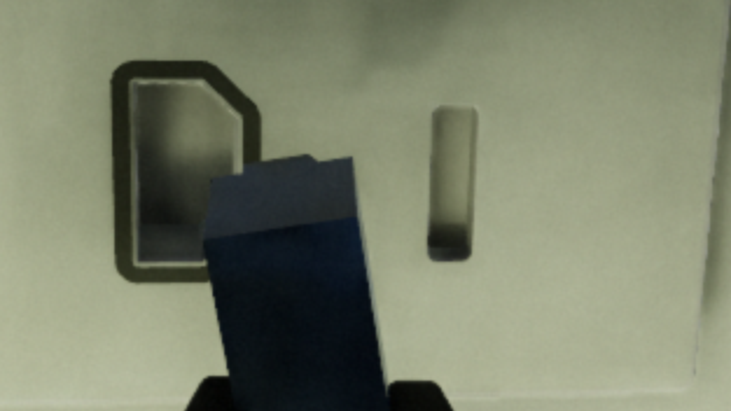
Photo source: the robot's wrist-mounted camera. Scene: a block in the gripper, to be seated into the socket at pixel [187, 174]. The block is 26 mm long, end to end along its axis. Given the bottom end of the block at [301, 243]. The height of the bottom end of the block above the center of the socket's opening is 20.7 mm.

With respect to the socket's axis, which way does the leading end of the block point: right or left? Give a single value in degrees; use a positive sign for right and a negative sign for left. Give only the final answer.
4
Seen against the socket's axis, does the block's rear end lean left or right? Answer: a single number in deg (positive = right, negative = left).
-4
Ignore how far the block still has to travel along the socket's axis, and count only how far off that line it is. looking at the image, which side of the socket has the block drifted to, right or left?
right
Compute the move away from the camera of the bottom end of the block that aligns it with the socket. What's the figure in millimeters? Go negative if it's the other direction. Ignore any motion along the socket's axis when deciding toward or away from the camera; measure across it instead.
-1.5
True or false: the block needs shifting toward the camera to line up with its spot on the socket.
True
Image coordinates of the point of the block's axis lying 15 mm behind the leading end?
[302, 302]
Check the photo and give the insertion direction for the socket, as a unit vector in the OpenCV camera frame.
[-0.12, -0.38, 0.92]
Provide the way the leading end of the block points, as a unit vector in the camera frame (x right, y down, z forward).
[-0.05, -0.38, 0.92]
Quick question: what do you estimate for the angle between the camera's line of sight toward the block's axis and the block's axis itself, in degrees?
19
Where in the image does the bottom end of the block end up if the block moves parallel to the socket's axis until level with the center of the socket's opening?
[287, 175]
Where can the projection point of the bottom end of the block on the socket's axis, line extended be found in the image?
[191, 242]
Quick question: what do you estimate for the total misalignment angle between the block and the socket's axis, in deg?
4
